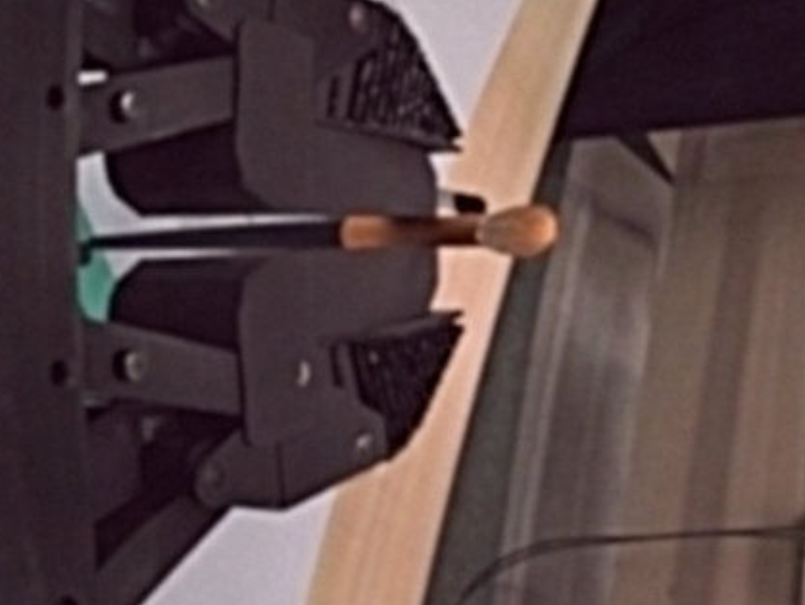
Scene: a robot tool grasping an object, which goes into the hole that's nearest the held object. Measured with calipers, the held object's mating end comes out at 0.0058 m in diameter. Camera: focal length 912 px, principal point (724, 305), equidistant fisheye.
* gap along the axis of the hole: 5.0 mm
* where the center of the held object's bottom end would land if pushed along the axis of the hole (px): (81, 245)
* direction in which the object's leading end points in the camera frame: [-0.95, -0.02, 0.30]

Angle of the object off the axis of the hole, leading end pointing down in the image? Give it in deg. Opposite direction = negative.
-6

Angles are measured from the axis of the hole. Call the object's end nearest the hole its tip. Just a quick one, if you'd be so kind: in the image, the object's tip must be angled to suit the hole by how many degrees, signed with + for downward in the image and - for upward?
+6°
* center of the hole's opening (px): (82, 254)
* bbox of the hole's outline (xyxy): [71, 240, 93, 267]
